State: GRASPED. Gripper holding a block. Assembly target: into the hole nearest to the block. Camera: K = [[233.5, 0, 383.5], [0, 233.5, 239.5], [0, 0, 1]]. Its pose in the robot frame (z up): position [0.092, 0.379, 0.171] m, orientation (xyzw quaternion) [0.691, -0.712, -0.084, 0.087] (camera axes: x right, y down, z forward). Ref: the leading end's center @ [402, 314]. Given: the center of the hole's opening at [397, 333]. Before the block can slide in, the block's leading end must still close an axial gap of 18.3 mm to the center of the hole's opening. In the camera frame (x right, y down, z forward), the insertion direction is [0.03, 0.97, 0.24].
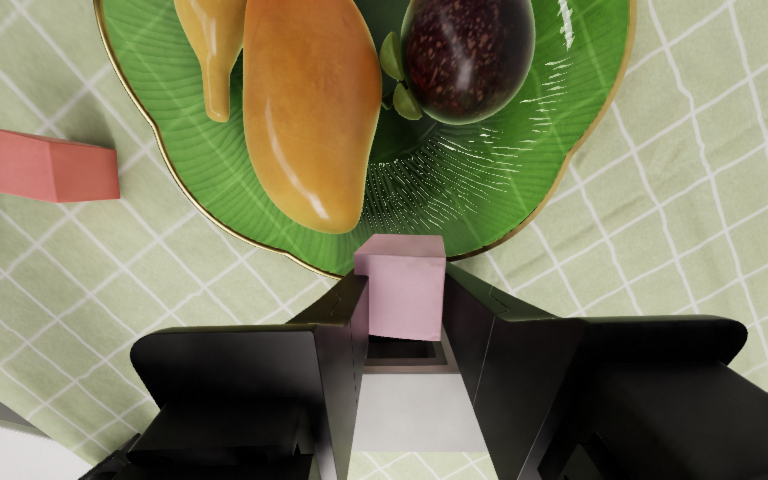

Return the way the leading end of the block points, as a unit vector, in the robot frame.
[-1.00, 0.01, 0.00]
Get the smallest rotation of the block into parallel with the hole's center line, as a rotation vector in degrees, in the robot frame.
[0, 0, 1]
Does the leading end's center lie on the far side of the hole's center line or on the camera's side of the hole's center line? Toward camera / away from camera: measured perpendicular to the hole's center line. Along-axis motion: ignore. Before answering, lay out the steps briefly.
Leading end at [402, 314], hole at [397, 333]
Gap along the axis ≈ 18.3 mm
Pushed straight in, it lands at [403, 348]
Its miss has a component of 15.5 px towards the camera
Scale that way ≈ 1.32 px/mm
Offset = 15.5 / 1.32 = 11.7 mm
=> camera's side
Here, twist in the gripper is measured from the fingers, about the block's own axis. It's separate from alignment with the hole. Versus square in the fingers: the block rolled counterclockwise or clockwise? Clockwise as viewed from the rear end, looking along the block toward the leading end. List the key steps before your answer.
Across its leading end, its midline runs from [367, 311] to [439, 318]
Square in the fingers, that would run from [366, 315] to [438, 313]
So it's rolled about 14° clockwise
=> clockwise
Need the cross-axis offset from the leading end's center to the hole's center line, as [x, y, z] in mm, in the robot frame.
[0.0, 2.1, -11.9]
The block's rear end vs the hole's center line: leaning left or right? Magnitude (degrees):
1° right
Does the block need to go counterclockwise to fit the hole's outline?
Yes
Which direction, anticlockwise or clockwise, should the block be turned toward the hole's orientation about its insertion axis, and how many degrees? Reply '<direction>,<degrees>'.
anticlockwise,11
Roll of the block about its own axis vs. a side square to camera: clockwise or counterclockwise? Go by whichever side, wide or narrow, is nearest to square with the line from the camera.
clockwise
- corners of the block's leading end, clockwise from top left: [376, 294], [439, 299], [440, 344], [356, 333]
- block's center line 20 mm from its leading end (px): [402, 273]
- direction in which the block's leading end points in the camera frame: [0.02, 0.97, 0.24]
